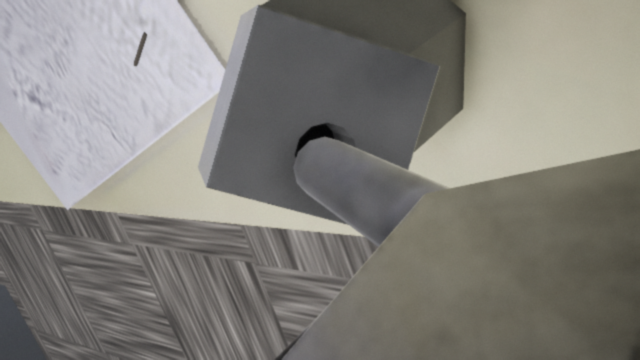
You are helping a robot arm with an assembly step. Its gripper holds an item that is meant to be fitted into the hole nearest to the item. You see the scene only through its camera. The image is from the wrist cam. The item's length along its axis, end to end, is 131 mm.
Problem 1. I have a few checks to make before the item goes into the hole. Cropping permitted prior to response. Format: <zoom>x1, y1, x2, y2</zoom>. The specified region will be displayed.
<zoom>180, 40, 420, 280</zoom>
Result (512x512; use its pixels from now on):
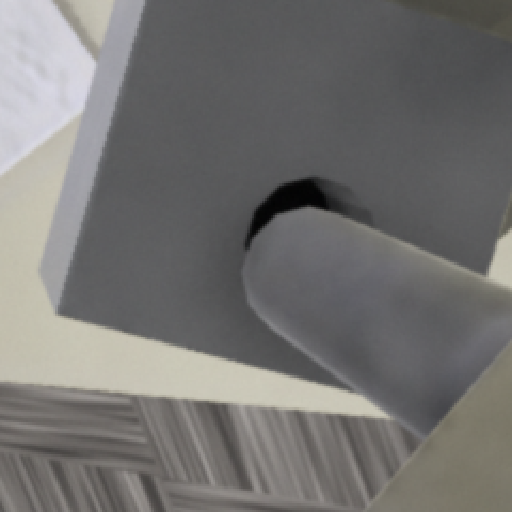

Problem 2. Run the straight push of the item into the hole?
No. Swing the item's rear end 4 deg left and 2 deg up in the image, pivoting on its leading end. Shift the item 5.8 mm right. Then push it straight in.

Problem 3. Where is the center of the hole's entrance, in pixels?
[312, 245]

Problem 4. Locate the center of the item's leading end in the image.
[300, 269]

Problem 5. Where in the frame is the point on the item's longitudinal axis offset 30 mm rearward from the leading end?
[426, 341]

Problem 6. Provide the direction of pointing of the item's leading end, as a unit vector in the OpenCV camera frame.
[-0.28, -0.18, 0.94]

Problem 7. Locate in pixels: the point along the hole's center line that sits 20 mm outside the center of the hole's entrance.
[362, 270]

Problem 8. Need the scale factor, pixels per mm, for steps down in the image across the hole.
10.1

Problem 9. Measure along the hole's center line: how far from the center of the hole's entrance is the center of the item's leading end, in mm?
Unclear when looking along the axis: probably 9 to 26 mm. A side view would help.

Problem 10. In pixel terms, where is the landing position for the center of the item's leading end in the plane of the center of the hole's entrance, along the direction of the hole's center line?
[254, 241]

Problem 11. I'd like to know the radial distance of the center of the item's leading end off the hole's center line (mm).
5.9 mm
